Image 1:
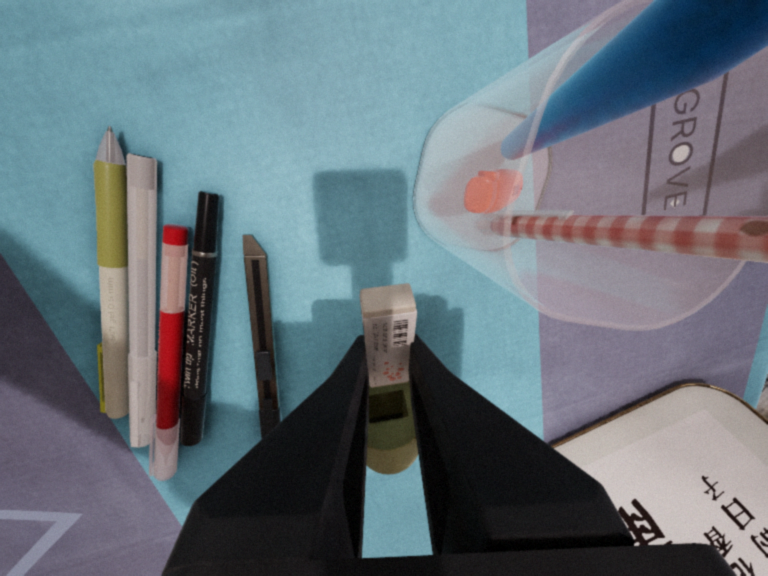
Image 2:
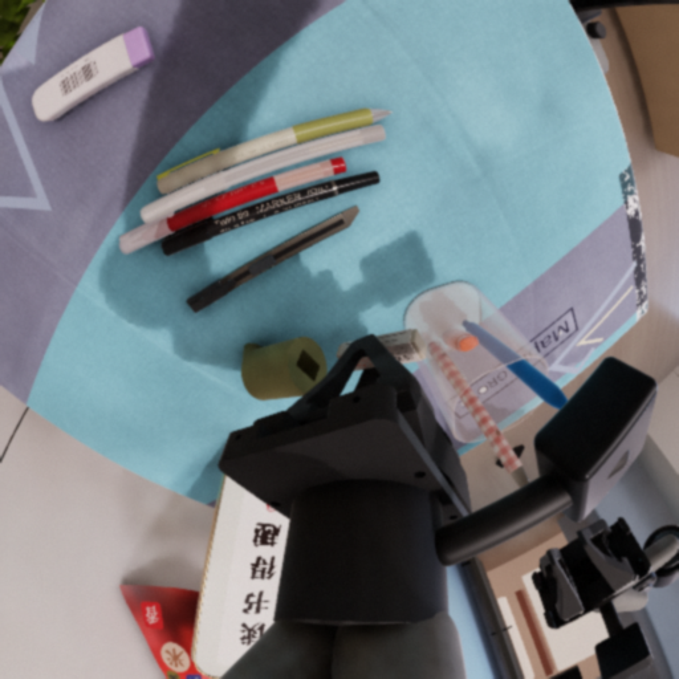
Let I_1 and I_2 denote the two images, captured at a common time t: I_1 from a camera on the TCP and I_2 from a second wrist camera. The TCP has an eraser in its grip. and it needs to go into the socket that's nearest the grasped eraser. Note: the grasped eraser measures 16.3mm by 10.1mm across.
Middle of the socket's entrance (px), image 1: x=386, y=406
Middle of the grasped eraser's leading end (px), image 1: x=387, y=375
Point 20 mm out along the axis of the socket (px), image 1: x=384, y=388
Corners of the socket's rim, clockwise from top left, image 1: x=364, y=396, x=403, y=389, x=409, y=416, x=367, y=424
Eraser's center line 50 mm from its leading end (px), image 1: x=387, y=298
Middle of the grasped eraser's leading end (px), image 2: x=344, y=357
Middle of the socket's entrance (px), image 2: x=308, y=365
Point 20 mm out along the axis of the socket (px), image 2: x=332, y=360
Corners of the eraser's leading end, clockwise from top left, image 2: x=339, y=344, x=352, y=359, x=348, y=371, x=335, y=356
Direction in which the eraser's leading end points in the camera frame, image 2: [-0.81, 0.17, 0.57]
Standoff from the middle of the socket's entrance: 26.8 mm
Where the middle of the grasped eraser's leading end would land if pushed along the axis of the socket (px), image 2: x=311, y=364
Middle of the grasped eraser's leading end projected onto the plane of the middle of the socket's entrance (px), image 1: x=389, y=400
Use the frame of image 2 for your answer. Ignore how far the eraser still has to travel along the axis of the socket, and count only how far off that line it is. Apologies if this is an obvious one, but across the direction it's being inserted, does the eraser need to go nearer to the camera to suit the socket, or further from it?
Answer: nearer
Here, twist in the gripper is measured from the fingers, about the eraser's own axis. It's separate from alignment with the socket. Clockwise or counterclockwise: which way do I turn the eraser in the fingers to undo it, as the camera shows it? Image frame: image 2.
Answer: clockwise
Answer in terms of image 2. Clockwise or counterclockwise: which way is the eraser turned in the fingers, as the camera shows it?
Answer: counterclockwise
